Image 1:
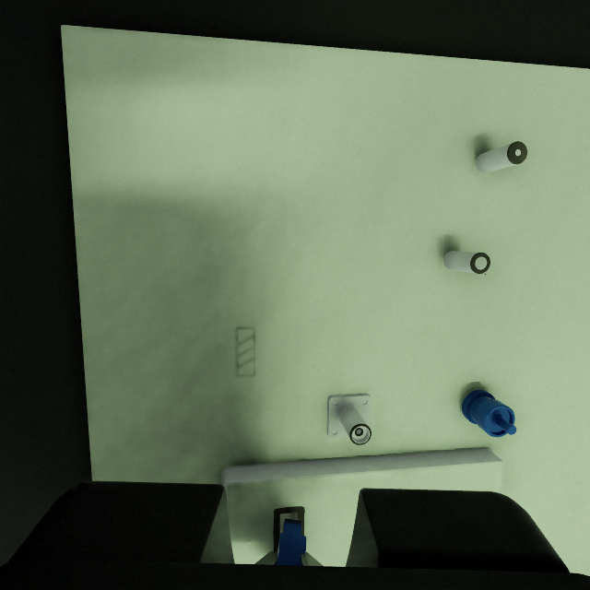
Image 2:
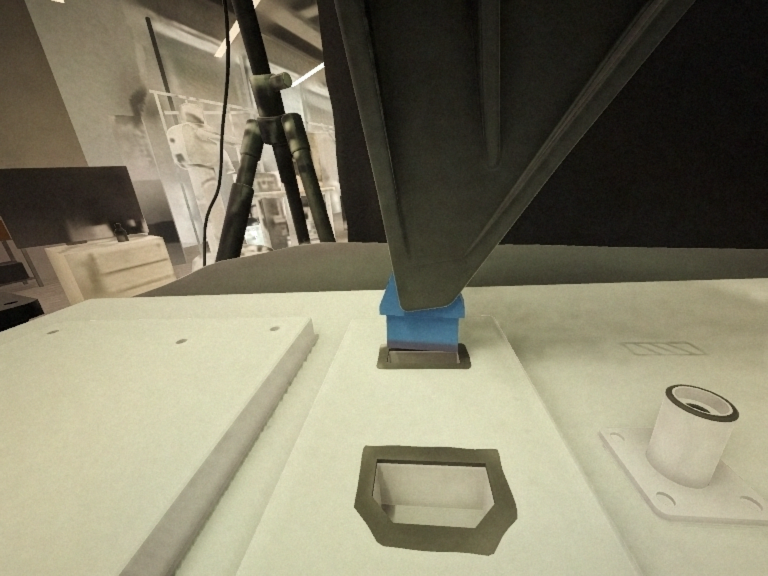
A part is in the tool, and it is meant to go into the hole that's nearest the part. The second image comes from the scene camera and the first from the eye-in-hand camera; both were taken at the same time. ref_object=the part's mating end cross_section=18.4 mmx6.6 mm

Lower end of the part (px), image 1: x=289, y=541
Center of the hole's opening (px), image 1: x=289, y=535
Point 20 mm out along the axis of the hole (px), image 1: x=296, y=578
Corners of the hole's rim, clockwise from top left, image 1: x=279, y=513, x=298, y=512, x=298, y=556, x=279, y=558
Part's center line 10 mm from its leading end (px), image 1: x=289, y=561
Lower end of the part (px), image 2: x=422, y=345
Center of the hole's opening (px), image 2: x=422, y=355
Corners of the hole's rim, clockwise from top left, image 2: x=388, y=348, x=457, y=347, x=461, y=363, x=386, y=363
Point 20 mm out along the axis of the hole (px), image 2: x=420, y=286
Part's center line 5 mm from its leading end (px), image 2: x=422, y=327
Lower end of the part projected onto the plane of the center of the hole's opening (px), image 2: x=423, y=355
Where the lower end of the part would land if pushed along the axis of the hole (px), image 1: x=288, y=535
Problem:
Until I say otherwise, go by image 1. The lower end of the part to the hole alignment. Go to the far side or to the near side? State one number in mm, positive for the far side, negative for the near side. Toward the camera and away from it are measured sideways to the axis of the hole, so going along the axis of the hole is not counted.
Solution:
0.1
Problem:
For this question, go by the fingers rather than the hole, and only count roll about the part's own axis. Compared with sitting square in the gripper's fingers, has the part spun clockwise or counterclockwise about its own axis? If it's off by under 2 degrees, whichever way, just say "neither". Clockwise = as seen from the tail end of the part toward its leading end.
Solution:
Clockwise
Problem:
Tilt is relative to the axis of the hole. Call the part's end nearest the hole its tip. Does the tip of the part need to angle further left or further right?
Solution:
Further left
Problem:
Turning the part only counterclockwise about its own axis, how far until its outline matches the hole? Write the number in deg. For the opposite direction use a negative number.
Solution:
8
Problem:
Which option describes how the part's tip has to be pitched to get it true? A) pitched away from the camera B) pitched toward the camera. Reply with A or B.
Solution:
B
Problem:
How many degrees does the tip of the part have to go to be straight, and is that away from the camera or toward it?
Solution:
3°, toward the camera
